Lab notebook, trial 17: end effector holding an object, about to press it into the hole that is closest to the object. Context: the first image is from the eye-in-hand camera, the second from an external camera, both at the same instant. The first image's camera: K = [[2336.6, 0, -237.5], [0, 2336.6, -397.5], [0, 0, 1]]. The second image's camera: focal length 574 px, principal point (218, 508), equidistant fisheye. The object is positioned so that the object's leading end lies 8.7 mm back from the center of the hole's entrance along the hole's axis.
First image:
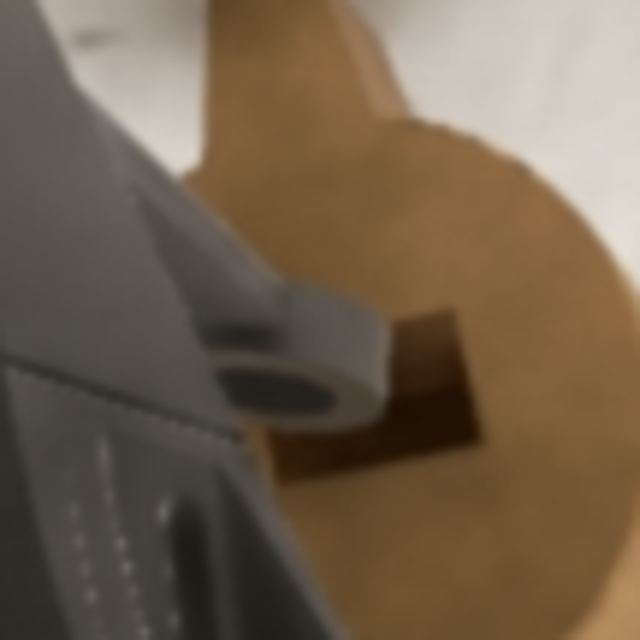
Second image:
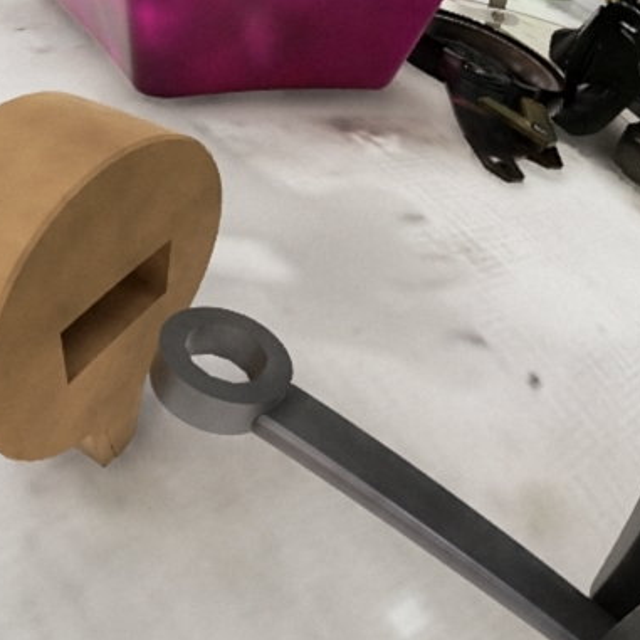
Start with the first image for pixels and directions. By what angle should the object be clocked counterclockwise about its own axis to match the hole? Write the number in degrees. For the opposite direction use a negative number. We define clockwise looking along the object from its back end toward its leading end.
13.0
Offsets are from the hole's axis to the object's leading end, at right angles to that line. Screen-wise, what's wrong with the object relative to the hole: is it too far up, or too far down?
It's too far down on the screen.
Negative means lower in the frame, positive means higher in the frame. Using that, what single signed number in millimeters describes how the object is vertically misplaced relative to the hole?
-2.2 mm
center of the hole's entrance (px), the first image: (333, 404)
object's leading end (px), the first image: (313, 394)
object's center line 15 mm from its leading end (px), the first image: (235, 325)
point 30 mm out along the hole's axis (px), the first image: (191, 278)
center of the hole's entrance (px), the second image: (119, 309)
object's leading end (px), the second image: (165, 333)
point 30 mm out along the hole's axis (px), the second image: (303, 422)
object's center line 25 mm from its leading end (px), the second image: (328, 435)
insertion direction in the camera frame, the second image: [-0.82, -0.56, 0.12]
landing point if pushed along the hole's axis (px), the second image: (114, 303)
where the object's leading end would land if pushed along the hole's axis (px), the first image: (352, 428)
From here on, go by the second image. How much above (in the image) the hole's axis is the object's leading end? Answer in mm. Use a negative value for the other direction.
0.3
